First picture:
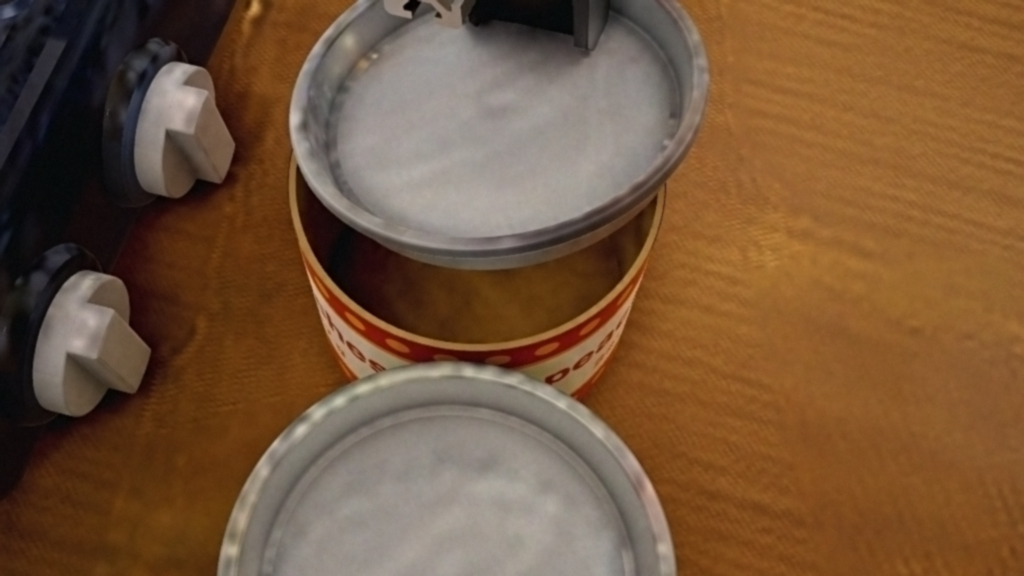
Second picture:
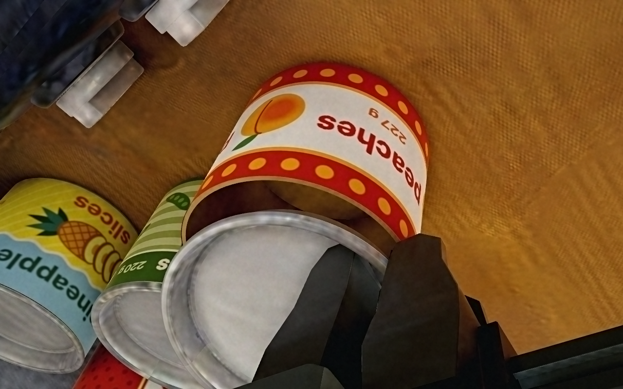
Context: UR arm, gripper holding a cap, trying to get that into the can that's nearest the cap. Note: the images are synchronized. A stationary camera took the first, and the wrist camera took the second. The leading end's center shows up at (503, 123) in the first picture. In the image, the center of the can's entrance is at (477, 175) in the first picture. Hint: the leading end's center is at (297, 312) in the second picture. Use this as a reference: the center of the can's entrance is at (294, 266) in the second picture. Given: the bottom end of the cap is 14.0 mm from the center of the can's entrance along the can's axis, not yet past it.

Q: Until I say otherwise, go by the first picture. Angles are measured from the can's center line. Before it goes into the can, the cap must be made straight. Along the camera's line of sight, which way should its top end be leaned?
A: Toward the camera
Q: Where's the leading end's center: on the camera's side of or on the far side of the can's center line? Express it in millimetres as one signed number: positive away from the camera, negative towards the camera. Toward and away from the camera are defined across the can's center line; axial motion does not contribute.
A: 2
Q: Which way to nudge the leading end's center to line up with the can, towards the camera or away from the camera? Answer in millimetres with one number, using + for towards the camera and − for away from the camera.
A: 2
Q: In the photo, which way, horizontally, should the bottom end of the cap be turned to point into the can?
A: Left
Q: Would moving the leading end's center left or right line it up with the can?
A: left
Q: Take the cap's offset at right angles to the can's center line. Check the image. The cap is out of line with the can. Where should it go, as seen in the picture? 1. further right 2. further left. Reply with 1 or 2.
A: 2
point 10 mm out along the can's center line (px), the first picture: (478, 147)
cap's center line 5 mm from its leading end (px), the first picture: (499, 102)
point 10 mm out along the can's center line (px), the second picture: (284, 295)
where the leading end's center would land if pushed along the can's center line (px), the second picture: (310, 270)
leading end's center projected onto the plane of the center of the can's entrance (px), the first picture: (501, 164)
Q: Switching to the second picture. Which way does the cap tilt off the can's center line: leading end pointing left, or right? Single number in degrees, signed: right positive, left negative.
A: 4
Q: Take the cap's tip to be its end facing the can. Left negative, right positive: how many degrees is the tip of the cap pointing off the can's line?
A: 4°
